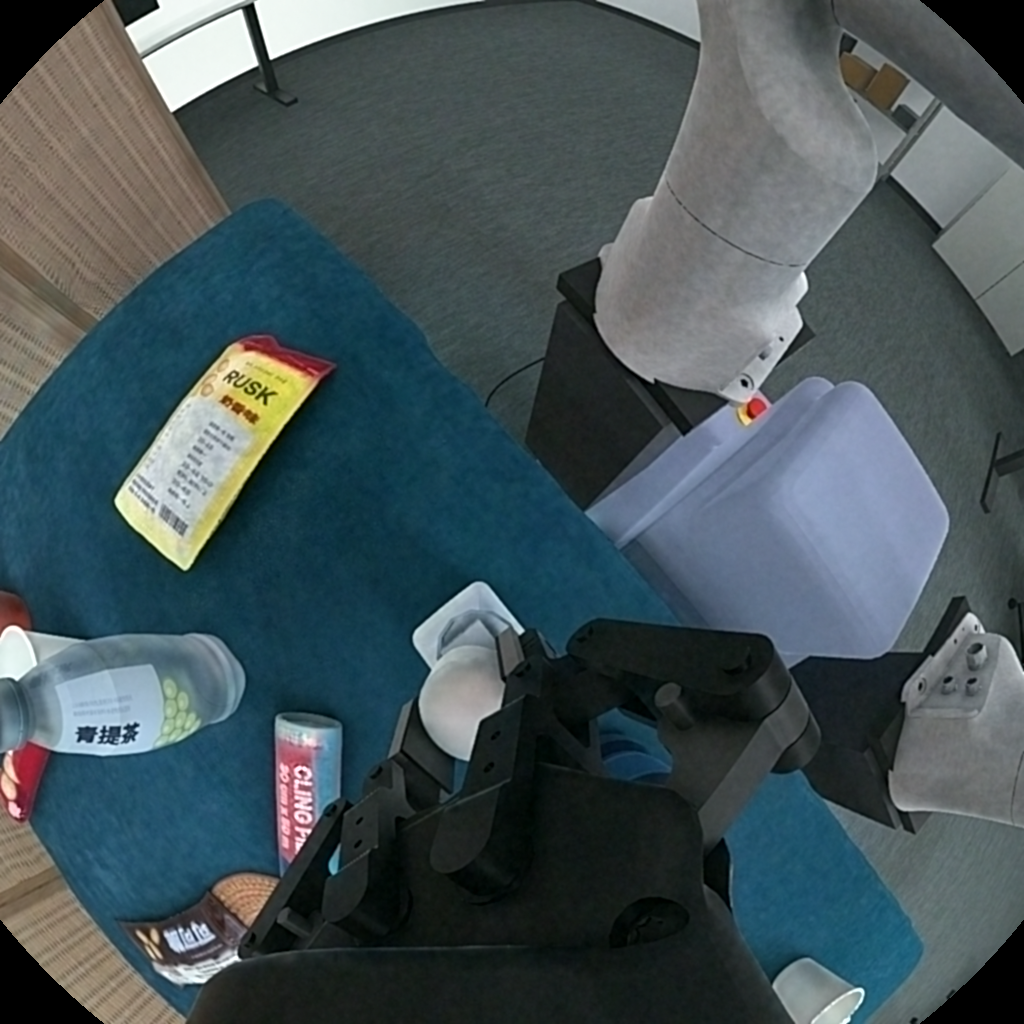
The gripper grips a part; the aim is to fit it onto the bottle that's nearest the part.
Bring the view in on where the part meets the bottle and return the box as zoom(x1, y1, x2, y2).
zoom(290, 510, 560, 780)
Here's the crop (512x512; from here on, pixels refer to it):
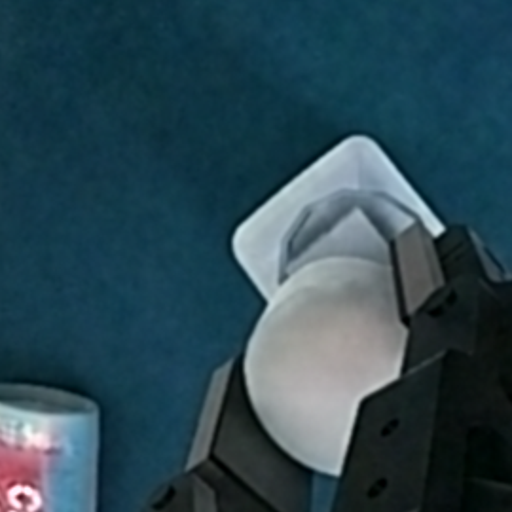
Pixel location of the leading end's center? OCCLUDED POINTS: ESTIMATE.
(353, 351)
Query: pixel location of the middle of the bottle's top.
(357, 269)
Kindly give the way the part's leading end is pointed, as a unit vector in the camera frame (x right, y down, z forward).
[0.03, 0.03, 1.00]
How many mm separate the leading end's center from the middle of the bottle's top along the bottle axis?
Hard to tell when looking along the axis: about 0 to 17 mm. A side view would settle it.
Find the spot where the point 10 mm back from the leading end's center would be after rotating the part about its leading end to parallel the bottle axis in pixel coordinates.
(353, 362)
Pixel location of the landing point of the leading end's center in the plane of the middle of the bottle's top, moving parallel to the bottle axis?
(354, 339)
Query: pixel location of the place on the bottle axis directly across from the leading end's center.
(357, 275)
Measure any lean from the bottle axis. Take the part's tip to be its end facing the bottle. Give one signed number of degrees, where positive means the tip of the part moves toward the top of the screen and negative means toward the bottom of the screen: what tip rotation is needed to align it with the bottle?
-11
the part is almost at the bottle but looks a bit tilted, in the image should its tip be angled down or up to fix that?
its tip should be angled down.
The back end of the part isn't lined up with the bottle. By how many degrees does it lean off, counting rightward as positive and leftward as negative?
-5°
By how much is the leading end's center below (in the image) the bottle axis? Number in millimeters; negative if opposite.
14.2
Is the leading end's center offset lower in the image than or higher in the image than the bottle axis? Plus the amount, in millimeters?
14.2 mm lower
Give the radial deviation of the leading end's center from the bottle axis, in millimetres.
14.3
